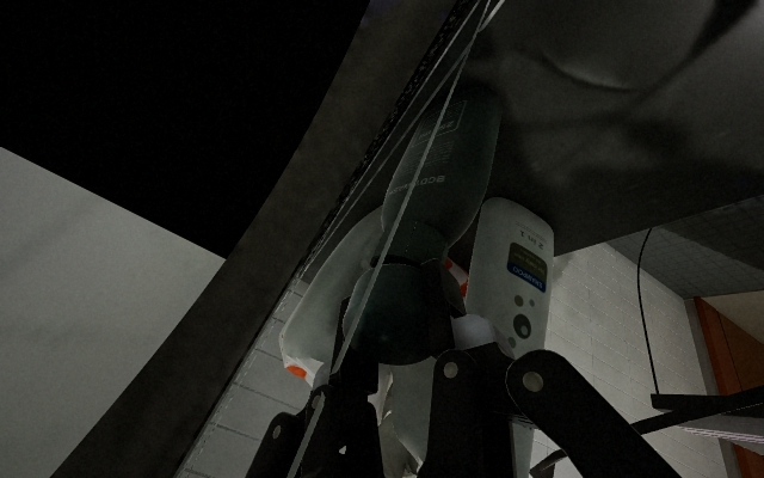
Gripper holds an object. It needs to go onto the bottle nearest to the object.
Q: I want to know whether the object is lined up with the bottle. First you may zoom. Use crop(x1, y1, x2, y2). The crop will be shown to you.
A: crop(330, 210, 480, 360)
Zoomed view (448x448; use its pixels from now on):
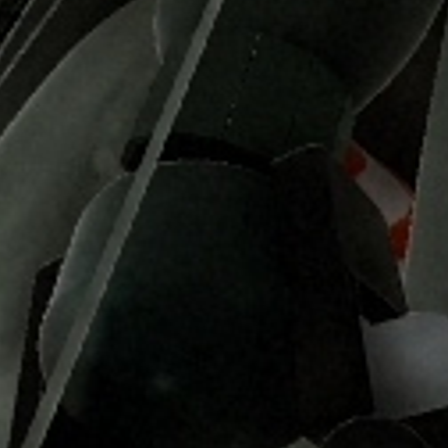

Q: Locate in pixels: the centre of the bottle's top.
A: (220, 194)

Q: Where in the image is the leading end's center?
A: (198, 252)

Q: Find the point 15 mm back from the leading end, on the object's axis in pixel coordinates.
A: (184, 332)

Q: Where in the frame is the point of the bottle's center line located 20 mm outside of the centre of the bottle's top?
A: (176, 317)

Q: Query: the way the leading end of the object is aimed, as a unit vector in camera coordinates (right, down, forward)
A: [0.17, -0.52, 0.84]

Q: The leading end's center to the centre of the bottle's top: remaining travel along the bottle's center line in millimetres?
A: 9.7 mm

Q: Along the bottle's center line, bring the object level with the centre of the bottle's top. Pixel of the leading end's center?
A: (218, 195)

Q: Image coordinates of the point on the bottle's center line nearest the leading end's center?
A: (199, 251)

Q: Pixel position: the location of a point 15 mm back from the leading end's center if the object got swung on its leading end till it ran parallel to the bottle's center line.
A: (163, 350)

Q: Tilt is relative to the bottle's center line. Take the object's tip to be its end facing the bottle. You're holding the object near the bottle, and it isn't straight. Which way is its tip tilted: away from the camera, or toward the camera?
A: away

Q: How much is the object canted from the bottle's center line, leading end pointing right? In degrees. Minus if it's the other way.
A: -7

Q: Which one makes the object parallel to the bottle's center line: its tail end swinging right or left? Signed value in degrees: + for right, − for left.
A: -7

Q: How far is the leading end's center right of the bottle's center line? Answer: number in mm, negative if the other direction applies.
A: -0.1

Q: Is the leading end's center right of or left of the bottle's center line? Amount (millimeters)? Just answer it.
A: 0.1 mm left
